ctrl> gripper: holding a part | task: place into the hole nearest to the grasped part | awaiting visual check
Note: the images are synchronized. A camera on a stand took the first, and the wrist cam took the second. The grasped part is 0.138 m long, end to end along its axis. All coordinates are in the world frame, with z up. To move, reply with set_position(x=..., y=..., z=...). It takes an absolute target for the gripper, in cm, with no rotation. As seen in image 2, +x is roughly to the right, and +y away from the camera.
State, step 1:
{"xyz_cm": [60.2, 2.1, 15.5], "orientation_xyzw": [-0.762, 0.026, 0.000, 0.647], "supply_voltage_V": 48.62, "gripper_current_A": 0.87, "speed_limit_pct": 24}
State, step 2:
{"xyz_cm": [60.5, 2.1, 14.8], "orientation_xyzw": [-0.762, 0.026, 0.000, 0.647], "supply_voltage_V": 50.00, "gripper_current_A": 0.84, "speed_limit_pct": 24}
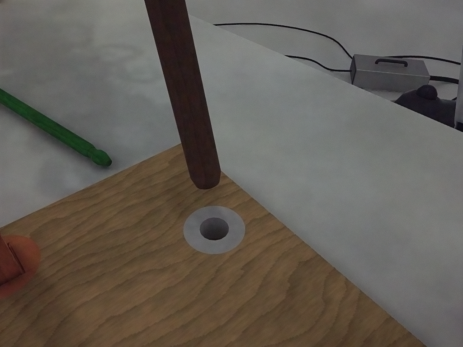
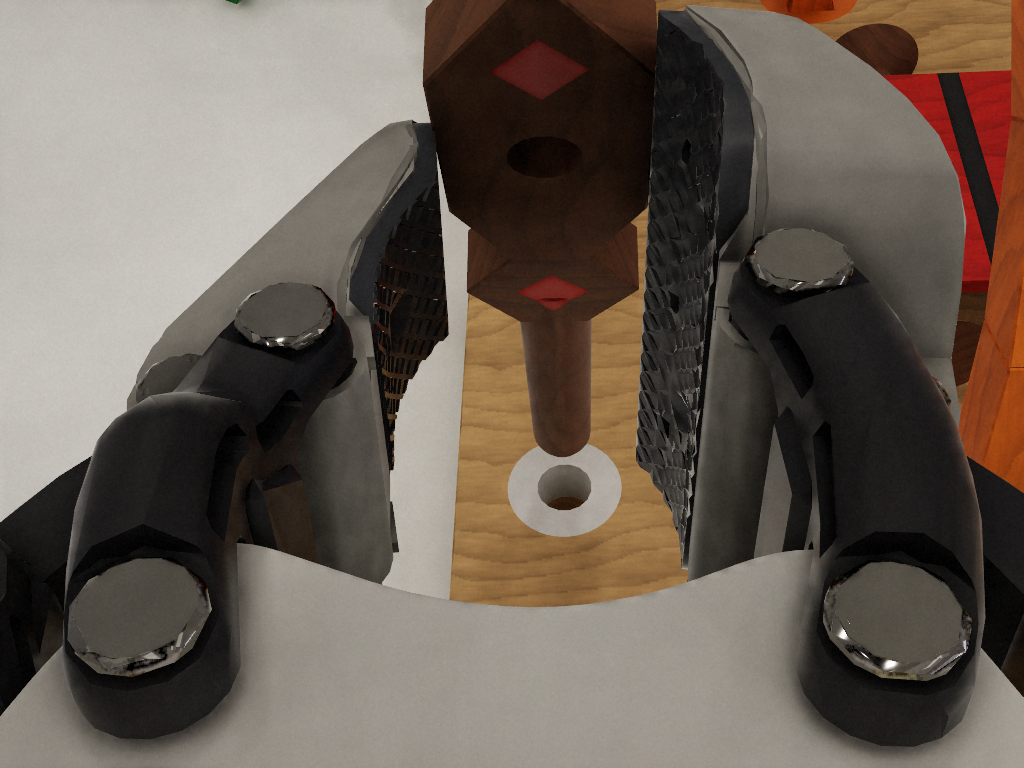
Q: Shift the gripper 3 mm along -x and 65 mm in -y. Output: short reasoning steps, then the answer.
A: Now at [60.5, 2.1, 14.8]
Move by [-0.3, -6.5, 0.0]
x: 60.5 - 0.3 = 60.2
y: 2.1 - 6.5 = -4.4
z: 14.8 + 0.0 = 14.8
=> set_position(x=60.2, y=-4.4, z=14.8)

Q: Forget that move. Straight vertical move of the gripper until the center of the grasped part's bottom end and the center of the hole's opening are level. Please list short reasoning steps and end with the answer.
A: Now at [60.5, 2.1, 14.8]
Move by [0.0, 0.0, -2.3]
x: 60.5 + 0.0 = 60.5
y: 2.1 + 0.0 = 2.1
z: 14.8 - 2.3 = 12.5
=> set_position(x=60.5, y=2.1, z=12.5)

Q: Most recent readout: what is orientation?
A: [-0.762, 0.026, 0.000, 0.647]
